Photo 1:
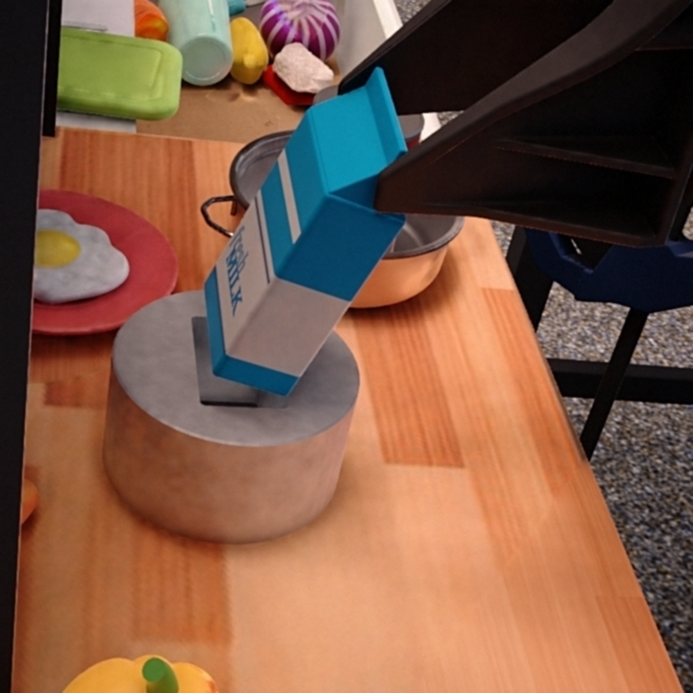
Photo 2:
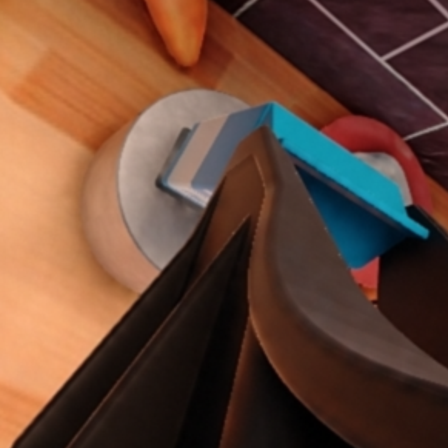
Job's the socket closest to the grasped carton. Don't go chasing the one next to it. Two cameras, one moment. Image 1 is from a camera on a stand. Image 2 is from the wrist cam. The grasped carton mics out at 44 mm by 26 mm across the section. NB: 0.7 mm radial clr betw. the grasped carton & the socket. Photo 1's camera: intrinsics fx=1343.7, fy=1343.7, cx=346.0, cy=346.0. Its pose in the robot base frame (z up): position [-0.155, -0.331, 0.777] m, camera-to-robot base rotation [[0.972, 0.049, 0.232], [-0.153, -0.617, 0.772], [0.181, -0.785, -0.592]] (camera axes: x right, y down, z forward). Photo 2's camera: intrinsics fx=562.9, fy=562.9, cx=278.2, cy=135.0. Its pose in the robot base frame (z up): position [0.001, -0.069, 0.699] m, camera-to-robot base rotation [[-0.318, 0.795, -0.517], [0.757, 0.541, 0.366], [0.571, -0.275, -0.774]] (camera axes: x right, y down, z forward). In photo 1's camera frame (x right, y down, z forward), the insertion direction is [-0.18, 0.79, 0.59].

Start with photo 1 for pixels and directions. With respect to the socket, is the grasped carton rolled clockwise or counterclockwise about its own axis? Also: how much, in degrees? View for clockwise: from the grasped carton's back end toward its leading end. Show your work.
Across its leading end, its midline runs from (205, 329) to (279, 351)
Matched to the socket, that would run from (205, 328) to (279, 352)
So it's rolled about 1° counterclockwise
Final answer: Counterclockwise, 1 degree
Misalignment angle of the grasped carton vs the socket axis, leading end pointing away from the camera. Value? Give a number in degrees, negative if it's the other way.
0
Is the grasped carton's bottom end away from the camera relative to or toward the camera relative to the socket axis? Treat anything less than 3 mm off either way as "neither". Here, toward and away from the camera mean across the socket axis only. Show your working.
Photo 1: leading end at (243, 340), socket at (238, 360)
Photo 2: leading end at (227, 181), socket at (217, 185)
Let g be the gap along the axis, d the offset away from photo 1's camera, and s the offset to the right in photo 1
s ≈ 0.5 mm
In photo 1 it looks 6.6 mm out along the axis: 0.79 g + 0.61 d = 6.6
In photo 2 it looks 0.1 mm across the axis (down is positive): 0.89 d + 0.46 s = 0.1
Solving: g = 8.5 mm, d = -0.1 mm
Final answer: neither
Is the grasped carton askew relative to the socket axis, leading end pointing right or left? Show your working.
Leading end at (243, 340)
50 mm back along its center line: (317, 223)
If it were straight, that would be at (266, 206)
The difference has a component of 53.6 px right
At about 3.39 px/mm, that's 53.6 / 3.39 = 15.8 mm
Its back end leans asin(15.8 / 50) = 18° that way, so its leading end points left
Final answer: Left
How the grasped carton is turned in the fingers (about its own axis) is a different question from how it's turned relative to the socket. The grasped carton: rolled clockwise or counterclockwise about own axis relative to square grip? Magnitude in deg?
Clockwise, 5 degrees
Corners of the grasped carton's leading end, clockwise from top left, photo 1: (201, 284), (272, 307), (287, 399), (210, 377)
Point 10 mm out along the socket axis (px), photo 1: (242, 336)
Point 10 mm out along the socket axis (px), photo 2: (230, 179)
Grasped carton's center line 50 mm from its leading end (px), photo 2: (280, 185)
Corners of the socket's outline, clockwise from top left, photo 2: (183, 125), (273, 185), (251, 244), (152, 185)
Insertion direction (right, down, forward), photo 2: [-0.57, 0.28, 0.77]
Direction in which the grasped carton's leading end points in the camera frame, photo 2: [-0.39, 0.05, 0.92]
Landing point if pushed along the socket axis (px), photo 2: (216, 186)
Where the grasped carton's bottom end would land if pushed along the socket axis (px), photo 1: (239, 361)
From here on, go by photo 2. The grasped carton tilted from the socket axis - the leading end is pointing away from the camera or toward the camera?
Away
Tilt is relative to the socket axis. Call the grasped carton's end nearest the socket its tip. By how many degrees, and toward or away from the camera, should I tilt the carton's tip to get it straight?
17 degrees, toward the camera.
